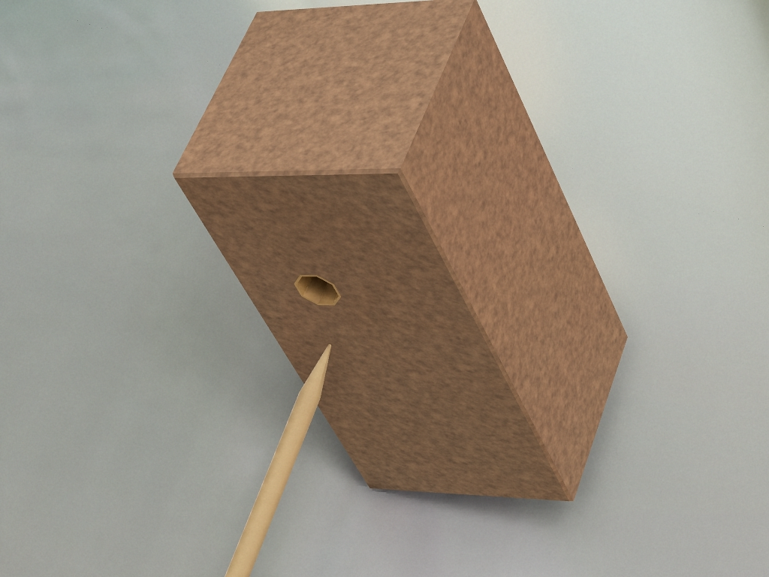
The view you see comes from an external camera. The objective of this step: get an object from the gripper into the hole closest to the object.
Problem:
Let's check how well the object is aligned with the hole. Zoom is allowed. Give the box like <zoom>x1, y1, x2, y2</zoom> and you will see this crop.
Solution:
<zoom>190, 250, 450, 510</zoom>
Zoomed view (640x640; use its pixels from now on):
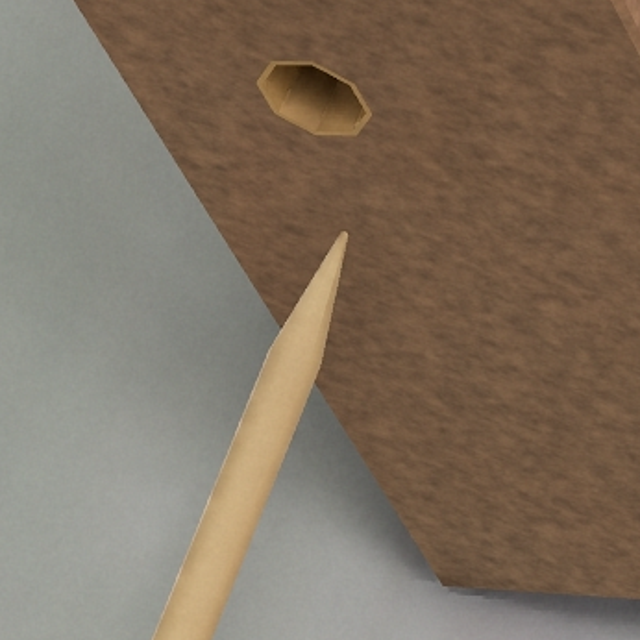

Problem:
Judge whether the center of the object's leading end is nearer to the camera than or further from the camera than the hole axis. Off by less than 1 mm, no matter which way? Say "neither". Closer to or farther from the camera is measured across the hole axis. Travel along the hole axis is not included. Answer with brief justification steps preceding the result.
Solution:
Leading end at (344, 233), hole at (314, 98)
Gap along the axis ≈ 5.7 mm
Pushed straight in, it lands at (368, 179)
Its miss has a component of 51.6 px further from the camera
Scale that way ≈ 6.84 px/mm
Offset = 51.6 / 6.84 = 7.5 mm
So: further

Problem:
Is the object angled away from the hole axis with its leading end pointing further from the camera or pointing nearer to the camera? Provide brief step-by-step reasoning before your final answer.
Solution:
If it were straight, the object would be seen about 58° from end-on
It's seen about 62° from end-on
Its tail end leans 62 - 58 = 4° further from the camera, so its leading end points nearer to the camera
So: nearer

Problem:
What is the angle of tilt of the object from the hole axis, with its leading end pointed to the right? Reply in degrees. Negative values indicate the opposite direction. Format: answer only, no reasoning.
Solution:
-2

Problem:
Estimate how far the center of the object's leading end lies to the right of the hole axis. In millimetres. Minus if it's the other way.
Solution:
+6.6

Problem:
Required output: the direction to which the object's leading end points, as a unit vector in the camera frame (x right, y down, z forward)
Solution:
[0.31, -0.80, 0.51]

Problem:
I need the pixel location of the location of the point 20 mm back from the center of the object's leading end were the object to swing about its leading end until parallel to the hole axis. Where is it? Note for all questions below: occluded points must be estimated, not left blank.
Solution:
(258, 432)

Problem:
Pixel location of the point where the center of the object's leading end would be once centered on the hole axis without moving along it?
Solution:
(289, 153)
